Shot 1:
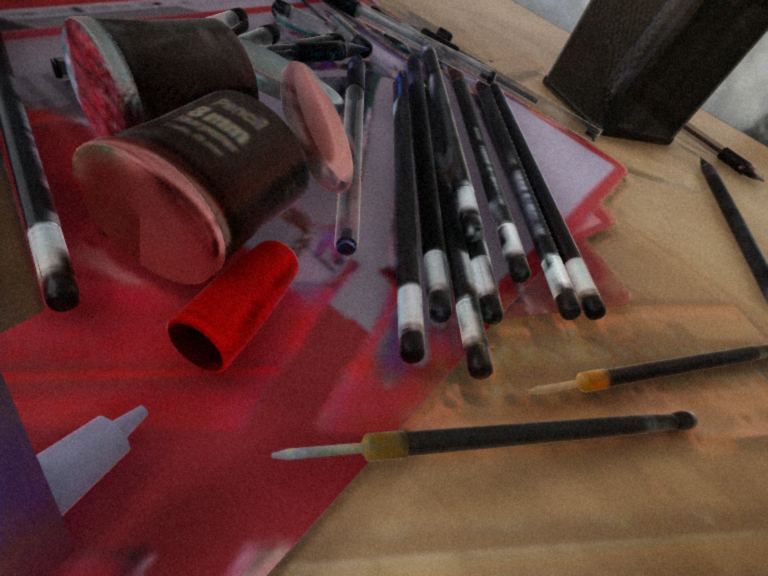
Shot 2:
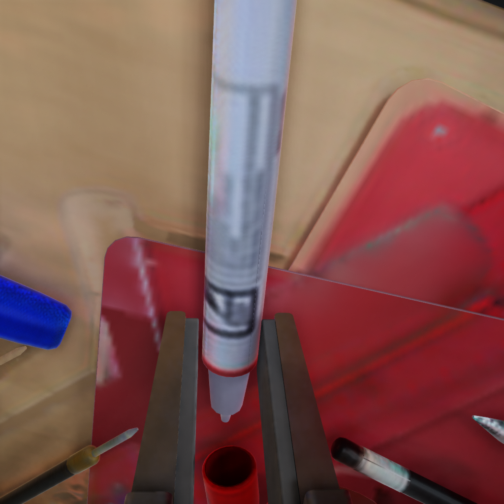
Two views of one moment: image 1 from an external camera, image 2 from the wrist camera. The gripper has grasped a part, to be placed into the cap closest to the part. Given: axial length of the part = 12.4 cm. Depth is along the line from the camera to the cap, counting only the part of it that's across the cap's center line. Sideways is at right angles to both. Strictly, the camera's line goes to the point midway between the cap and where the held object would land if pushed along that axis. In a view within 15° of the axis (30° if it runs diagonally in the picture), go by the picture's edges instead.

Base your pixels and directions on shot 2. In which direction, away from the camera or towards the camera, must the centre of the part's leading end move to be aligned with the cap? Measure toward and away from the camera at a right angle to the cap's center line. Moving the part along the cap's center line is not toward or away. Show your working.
Shot 2: leading end at (225, 419), cap at (229, 466)
Shot 1: leading end at (144, 410), cap at (195, 347)
Let g be the gap along the axis, d the offset away from shot 2's camera, and s the offset to the right in shot 2
s ≈ 0.4 mm
In shot 2 it looks 12.5 mm out along the axis: 0.65 g + 0.76 d = 12.5
In shot 1 it looks 15.5 mm out along the axis: 0.9 g + 0.36 d + 0.24 s = 15.5
Solving: g = 16.0 mm, d = 2.7 mm
So: Towards
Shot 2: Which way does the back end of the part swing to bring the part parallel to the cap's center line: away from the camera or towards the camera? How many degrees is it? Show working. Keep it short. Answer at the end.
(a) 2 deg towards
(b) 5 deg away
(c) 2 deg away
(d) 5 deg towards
If it were straight, the part would be seen about 45° from end-on
It's seen about 40° from end-on
Its back end leans 45 - 40 = 5° towards the camera, so its leading end points away from the camera
So: b
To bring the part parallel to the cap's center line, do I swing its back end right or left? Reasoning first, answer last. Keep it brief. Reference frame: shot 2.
Leading end at (225, 419)
50 mm back along its center line: (237, 277)
If it were straight, that would be at (208, 267)
The difference has a component of 27.8 px right
At about 4.21 px/mm, that's 27.8 / 4.21 = 6.6 mm
Its back end leans asin(6.6 / 50) = 8° that way, so its leading end points left
So: Left
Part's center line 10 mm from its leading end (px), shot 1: (98, 445)
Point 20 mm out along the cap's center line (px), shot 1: (126, 418)
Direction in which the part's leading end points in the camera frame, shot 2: [-0.09, 0.83, 0.55]
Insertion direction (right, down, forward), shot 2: [0.06, 0.87, 0.48]
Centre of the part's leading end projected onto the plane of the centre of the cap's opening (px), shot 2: (229, 457)
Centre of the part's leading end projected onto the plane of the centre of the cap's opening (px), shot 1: (196, 355)
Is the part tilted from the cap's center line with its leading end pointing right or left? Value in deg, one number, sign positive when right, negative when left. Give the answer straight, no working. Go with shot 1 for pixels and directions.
9
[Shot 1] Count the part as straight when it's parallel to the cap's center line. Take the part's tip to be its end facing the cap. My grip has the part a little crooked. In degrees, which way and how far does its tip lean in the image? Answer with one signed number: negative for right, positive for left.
-9°
